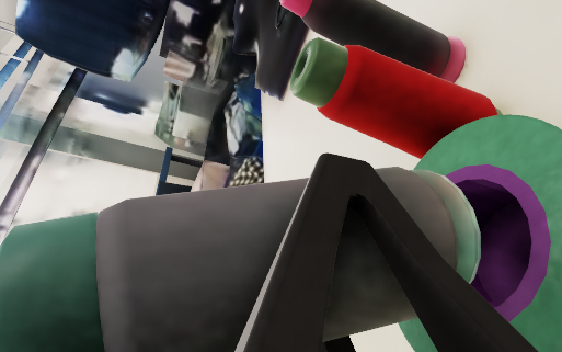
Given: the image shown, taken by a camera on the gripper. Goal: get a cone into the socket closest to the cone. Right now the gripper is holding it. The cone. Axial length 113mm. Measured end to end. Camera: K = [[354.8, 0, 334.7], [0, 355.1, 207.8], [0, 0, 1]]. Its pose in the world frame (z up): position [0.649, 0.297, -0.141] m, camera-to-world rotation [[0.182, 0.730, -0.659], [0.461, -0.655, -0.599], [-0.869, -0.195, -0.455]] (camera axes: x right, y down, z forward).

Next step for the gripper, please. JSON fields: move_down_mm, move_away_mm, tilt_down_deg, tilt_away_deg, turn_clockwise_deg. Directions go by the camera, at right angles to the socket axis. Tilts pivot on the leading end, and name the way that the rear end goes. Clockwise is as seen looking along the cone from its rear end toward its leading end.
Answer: {"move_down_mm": -0.1, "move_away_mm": 0.0, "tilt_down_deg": -15, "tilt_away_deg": 3, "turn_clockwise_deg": 0}
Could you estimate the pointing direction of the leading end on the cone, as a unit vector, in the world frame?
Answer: [-0.22, 0.15, -0.96]
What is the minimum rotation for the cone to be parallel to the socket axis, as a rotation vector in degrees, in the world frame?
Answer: [-9, -13, 0]
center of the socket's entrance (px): [463, 243]
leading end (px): [423, 235]
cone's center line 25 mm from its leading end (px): [366, 244]
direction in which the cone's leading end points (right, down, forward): [0.87, -0.07, 0.49]
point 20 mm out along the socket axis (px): [425, 235]
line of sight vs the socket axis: 42°
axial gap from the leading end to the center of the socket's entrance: 20.9 mm
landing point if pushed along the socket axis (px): [463, 244]
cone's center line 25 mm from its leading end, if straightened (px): [366, 223]
